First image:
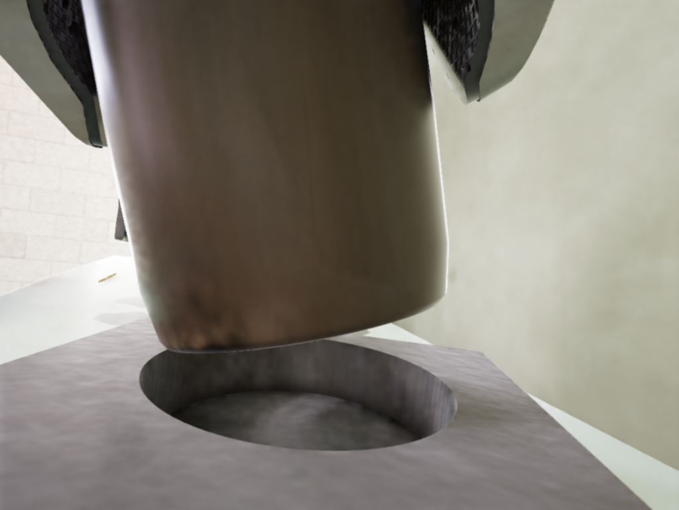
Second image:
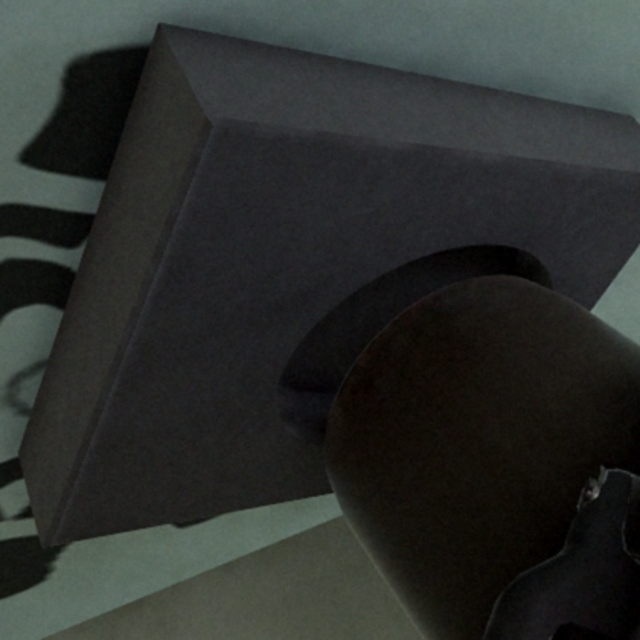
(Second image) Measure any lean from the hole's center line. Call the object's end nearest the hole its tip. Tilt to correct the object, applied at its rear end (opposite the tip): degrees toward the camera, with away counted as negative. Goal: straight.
-11°
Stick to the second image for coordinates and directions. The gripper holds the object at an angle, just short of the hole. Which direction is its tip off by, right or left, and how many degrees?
Left, 12 degrees
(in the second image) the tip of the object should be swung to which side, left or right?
right
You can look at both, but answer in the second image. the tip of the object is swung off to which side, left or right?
left
